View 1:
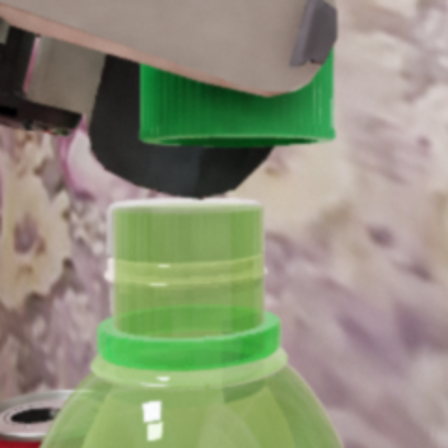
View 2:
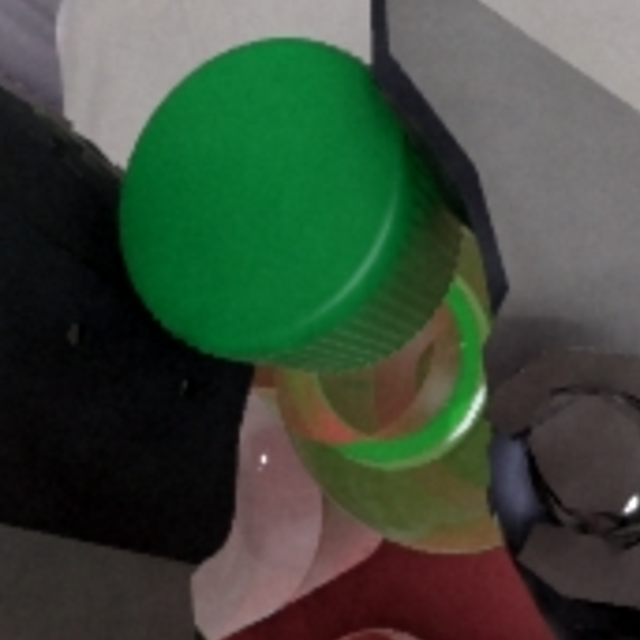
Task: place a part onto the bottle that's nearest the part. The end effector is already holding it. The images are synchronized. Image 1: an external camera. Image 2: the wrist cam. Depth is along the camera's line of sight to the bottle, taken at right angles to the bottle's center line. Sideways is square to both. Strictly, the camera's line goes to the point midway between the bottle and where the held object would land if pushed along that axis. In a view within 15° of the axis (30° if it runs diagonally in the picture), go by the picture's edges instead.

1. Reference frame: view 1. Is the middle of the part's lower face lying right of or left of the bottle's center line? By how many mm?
right, 8 mm
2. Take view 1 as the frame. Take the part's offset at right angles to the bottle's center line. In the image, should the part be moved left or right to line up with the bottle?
Left
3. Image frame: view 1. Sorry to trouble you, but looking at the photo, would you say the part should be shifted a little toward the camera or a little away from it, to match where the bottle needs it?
away
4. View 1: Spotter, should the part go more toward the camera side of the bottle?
No
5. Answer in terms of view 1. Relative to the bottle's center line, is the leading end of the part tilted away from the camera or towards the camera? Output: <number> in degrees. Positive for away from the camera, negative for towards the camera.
-3
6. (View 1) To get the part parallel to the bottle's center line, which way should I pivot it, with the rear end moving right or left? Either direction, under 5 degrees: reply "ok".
ok
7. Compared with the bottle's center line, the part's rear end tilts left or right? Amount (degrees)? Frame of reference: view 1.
0 degrees
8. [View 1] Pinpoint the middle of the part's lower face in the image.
(238, 141)
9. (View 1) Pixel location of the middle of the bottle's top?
(190, 321)
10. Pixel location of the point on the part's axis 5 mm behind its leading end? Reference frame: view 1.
(238, 110)
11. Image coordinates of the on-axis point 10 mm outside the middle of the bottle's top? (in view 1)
(190, 262)
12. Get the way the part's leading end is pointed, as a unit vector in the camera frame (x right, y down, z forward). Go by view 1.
[0.01, 1.00, -0.01]
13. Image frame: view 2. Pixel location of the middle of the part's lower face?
(330, 229)
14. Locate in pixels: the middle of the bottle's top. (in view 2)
(375, 347)
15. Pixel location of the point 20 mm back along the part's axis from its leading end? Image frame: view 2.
(251, 180)
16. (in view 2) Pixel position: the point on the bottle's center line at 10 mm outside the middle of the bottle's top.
(356, 339)
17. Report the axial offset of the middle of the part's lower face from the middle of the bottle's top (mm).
30 mm
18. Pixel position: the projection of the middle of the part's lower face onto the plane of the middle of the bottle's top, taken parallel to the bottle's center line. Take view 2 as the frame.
(393, 278)
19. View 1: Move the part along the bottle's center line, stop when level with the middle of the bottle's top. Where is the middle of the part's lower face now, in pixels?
(240, 327)
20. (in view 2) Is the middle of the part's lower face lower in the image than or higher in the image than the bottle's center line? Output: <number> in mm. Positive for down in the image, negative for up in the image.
-10
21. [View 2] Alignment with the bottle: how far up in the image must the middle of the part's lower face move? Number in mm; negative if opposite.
-10
